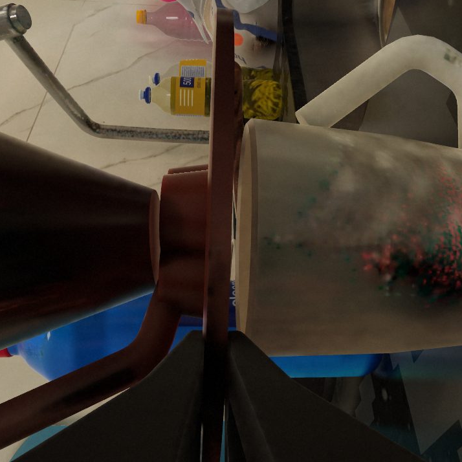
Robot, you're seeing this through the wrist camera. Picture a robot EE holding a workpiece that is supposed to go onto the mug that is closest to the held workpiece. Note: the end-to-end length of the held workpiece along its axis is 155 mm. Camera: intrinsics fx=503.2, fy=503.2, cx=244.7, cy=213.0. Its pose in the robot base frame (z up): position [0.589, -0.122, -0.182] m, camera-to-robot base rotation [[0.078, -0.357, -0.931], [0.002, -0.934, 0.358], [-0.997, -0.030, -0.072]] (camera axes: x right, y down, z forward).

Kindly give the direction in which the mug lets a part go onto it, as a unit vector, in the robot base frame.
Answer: [0.00, 0.00, -1.00]
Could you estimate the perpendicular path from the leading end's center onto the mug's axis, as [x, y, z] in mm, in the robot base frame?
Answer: [-26.1, 9.1, 0.0]
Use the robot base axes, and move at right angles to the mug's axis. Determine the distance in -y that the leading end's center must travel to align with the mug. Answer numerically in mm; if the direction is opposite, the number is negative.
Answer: -9.1
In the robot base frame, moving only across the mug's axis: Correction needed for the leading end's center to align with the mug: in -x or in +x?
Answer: -x
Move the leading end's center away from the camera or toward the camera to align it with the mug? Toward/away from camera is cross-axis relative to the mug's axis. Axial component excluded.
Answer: away
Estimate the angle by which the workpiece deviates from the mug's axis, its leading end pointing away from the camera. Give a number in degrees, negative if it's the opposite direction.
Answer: 0
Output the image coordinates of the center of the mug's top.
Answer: (242, 236)
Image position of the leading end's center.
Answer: (221, 237)
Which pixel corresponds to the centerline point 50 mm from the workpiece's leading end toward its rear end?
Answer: (58, 232)
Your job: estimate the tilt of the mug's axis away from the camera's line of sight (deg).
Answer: 86°
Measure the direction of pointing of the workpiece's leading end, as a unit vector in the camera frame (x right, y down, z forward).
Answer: [1.00, 0.03, 0.07]
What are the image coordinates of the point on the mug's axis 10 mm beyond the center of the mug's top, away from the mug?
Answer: (215, 235)
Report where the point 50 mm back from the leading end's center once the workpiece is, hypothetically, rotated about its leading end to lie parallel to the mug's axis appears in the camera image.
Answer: (58, 233)
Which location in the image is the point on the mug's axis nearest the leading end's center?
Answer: (219, 235)
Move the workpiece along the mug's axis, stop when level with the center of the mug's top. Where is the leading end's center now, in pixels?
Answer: (248, 238)
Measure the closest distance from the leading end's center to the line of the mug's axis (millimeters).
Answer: 27.7 mm
